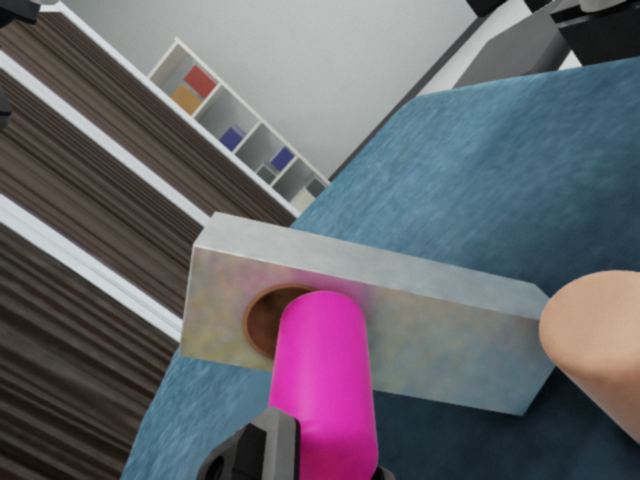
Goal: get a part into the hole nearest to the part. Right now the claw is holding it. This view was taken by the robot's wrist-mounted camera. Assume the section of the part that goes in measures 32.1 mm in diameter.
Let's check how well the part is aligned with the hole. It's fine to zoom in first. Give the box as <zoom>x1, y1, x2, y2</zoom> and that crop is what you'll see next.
<zoom>160, 120, 520, 480</zoom>
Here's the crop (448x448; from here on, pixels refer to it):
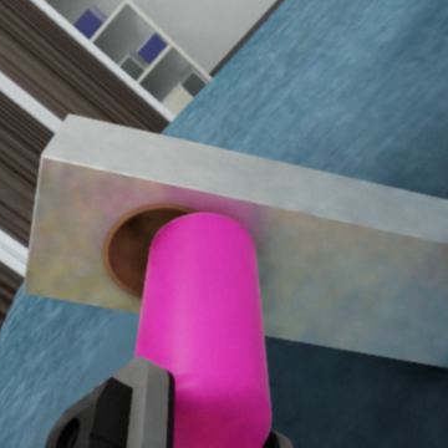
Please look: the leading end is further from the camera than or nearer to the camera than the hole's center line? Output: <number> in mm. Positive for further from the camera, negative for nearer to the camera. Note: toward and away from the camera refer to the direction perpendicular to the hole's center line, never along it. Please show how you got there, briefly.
Leading end at [202, 255], hole at [163, 255]
Gap along the axis ≈ 1.8 mm
Pushed straight in, it lands at [202, 251]
Its miss has a component of 3.5 px nearer to the camera
Scale that way ≈ 2.72 px/mm
Offset = 3.5 / 2.72 = 1.3 mm
Final answer: -1.3
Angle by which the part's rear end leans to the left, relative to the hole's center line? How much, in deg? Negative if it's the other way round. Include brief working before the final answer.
Leading end at [202, 255]
50 mm back along its center line: [207, 422]
If it were straight, that would be at [210, 410]
The difference has a component of 2.7 px to the left
At about 4.97 px/mm, that's 2.7 / 4.97 = 0.5 mm
Its rear end leans asin(0.5 / 50) = 1° that way, so its leading end points to the right
Final answer: 1
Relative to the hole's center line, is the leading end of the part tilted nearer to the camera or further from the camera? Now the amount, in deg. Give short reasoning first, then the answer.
Leading end at [202, 255]
50 mm back along its center line: [207, 422]
If it were straight, that would be at [210, 410]
The difference has a component of 12.4 px further from the camera
At about 3.38 px/mm, that's 12.4 / 3.38 = 3.7 mm
Its rear end leans asin(3.7 / 50) = 4° that way, so its leading end points nearer to the camera
Final answer: 4° nearer
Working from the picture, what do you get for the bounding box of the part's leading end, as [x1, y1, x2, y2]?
[149, 212, 255, 294]
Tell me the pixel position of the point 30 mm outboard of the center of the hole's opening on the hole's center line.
[158, 331]
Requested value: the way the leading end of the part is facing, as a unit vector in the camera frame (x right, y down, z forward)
[-0.01, -0.47, 0.88]
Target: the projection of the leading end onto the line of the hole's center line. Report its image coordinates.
[163, 259]
